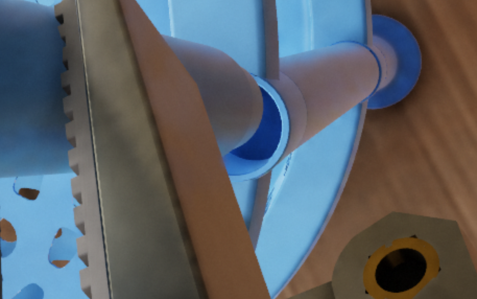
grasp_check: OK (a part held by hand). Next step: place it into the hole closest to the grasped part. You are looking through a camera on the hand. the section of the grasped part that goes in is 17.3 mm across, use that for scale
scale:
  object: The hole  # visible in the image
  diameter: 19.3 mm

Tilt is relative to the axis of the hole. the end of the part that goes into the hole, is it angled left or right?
right
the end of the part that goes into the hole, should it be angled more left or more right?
left
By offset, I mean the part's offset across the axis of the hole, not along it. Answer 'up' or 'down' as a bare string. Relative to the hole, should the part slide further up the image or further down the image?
down
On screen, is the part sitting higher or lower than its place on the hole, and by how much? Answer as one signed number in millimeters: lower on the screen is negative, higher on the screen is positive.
+5 mm
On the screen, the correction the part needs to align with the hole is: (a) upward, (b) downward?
(b) downward
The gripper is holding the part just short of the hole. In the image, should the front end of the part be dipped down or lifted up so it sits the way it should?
up
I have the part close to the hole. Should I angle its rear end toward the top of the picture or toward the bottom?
Bottom
